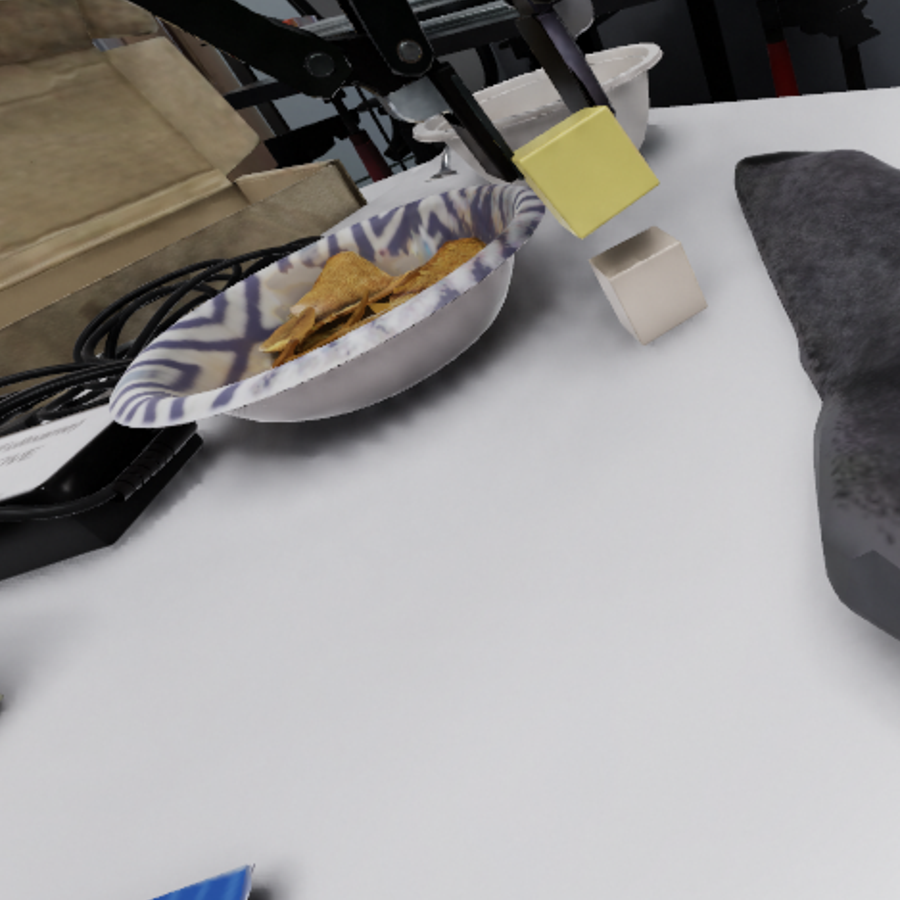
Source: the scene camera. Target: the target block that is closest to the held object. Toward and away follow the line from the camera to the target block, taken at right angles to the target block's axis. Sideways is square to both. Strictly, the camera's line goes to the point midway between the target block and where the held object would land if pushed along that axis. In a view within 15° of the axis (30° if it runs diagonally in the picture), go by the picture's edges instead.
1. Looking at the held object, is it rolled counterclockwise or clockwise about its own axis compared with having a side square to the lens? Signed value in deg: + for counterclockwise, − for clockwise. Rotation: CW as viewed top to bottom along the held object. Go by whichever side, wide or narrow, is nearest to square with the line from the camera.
+9

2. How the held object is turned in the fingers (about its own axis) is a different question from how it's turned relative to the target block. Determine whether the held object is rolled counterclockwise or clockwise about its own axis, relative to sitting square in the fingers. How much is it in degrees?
clockwise, 6°

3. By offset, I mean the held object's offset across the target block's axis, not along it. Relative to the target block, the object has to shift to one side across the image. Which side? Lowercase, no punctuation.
right

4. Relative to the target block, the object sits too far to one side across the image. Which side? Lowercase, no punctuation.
left

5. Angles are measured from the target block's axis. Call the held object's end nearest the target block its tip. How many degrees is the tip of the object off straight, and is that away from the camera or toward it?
6°, toward the camera

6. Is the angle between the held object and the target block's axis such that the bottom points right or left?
right

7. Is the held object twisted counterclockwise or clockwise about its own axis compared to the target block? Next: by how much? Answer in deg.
clockwise, 1°

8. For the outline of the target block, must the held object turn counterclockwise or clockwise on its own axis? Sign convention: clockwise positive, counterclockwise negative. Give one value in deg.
-1

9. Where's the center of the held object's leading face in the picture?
[610, 206]

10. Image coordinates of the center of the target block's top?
[633, 249]

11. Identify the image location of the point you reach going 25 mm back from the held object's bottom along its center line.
[563, 139]

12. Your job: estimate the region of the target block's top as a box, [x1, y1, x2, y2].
[586, 223, 681, 279]

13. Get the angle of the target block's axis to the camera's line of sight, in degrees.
66°

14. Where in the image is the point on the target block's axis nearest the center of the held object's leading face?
[612, 202]

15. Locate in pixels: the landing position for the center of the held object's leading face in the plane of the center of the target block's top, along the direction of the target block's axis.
[630, 253]
